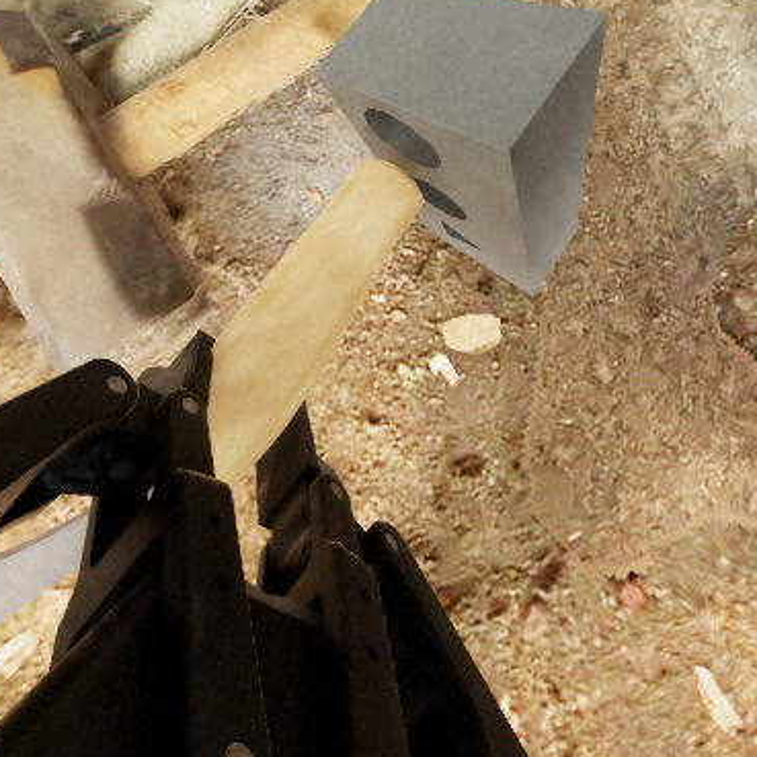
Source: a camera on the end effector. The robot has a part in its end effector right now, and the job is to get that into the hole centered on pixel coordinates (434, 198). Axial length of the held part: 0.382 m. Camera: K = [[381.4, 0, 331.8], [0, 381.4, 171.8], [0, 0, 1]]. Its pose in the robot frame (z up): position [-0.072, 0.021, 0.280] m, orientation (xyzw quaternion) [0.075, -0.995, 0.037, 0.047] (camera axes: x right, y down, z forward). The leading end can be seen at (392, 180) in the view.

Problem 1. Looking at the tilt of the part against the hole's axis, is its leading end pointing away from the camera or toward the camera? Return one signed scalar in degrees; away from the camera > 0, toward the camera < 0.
12
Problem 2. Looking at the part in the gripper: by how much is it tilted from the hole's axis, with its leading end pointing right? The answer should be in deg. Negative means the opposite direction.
-3
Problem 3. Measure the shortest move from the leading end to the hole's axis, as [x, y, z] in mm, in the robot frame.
[-21.3, 12.0, -17.9]
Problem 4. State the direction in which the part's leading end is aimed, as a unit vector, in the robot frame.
[-0.48, -0.85, -0.21]
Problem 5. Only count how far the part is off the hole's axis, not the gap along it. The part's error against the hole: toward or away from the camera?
Toward
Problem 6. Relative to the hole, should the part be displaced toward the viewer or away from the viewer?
Away from the viewer
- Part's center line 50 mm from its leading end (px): (322, 279)
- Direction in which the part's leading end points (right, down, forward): [0.58, -0.75, 0.32]
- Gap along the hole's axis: 9.6 mm
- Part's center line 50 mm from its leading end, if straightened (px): (319, 276)
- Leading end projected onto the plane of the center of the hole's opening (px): (405, 162)
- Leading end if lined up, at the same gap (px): (423, 214)
